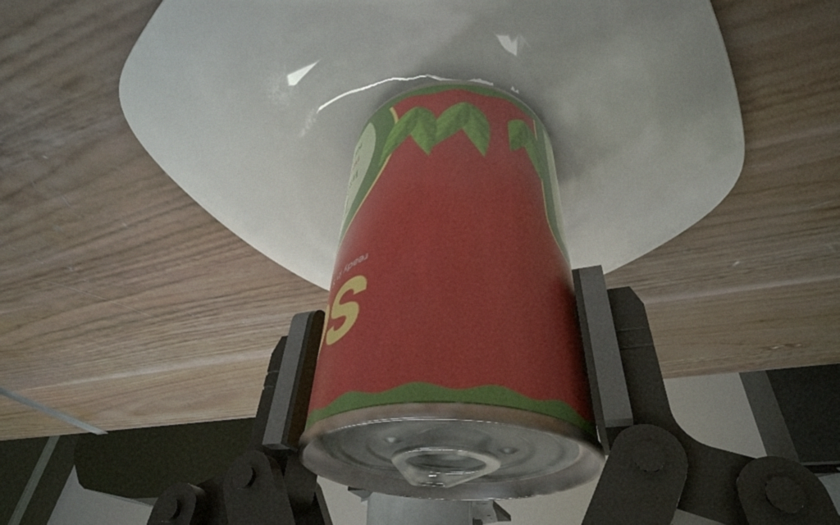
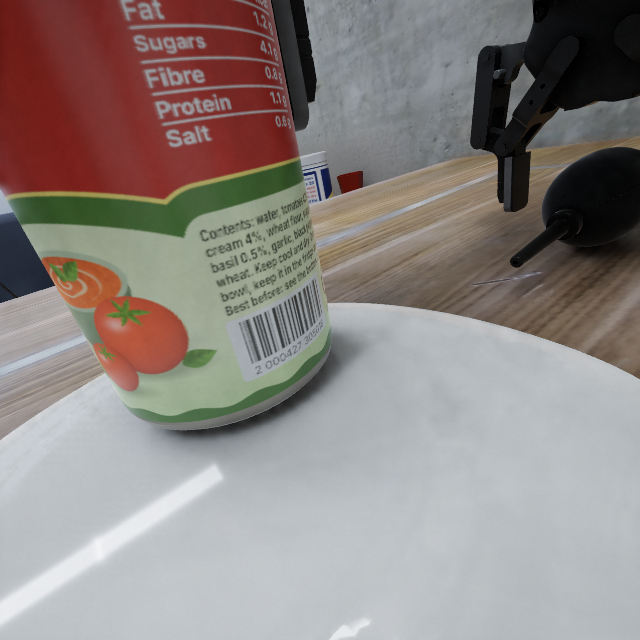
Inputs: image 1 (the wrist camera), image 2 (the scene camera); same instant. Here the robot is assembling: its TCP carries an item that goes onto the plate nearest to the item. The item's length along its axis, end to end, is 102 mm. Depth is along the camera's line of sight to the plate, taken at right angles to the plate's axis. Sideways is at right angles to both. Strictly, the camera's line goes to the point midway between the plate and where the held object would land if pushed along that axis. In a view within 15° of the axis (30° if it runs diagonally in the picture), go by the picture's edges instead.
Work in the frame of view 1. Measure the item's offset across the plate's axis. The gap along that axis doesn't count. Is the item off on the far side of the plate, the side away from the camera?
No
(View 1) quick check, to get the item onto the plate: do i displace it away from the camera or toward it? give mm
away from the camera, 24 mm
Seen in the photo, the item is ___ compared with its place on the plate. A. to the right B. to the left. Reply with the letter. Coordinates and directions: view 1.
A
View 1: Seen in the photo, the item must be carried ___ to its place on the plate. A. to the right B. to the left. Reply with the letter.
B
